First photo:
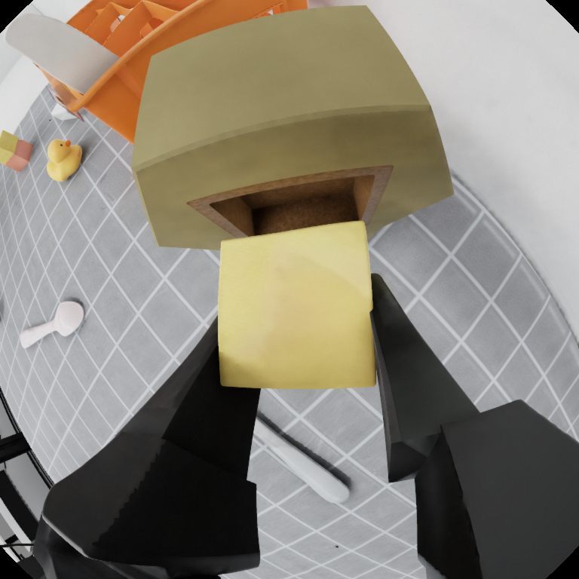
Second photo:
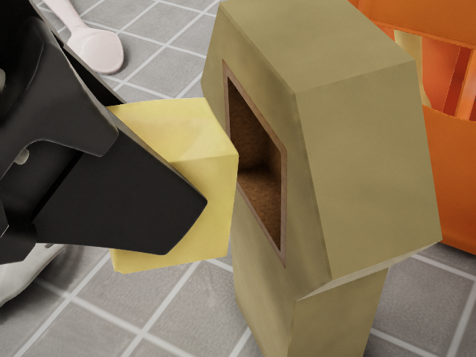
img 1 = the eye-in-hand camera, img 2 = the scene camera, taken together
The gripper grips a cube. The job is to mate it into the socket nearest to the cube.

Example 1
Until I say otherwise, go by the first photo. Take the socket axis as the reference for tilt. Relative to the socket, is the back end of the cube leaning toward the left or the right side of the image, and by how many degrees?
Toward the left side, 6 degrees

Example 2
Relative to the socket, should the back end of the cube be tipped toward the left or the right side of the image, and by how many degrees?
Toward the right side, 6 degrees

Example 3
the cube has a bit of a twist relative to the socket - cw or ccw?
ccw

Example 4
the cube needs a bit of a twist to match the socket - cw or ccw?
cw

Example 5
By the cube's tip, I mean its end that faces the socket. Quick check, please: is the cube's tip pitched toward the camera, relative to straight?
No

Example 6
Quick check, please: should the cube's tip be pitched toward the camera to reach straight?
Yes
